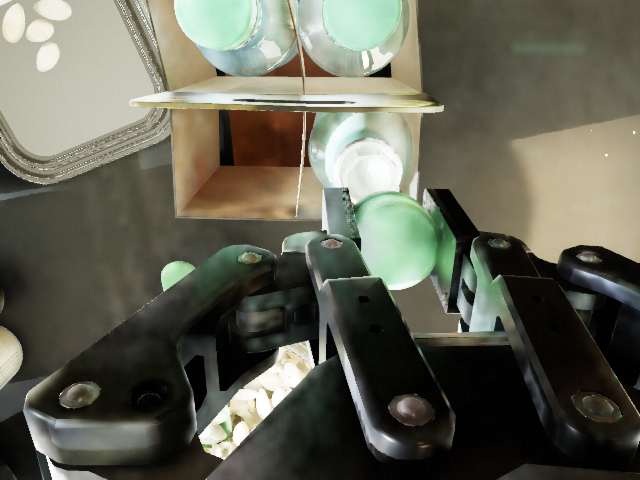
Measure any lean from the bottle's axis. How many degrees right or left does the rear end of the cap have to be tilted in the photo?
4° left.

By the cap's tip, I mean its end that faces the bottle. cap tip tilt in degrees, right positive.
-4

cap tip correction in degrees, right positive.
4

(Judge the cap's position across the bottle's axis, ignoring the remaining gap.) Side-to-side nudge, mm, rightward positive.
-2.1 mm

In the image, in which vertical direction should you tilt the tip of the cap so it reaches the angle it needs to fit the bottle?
Up

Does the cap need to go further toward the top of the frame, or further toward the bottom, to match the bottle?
Further toward the top
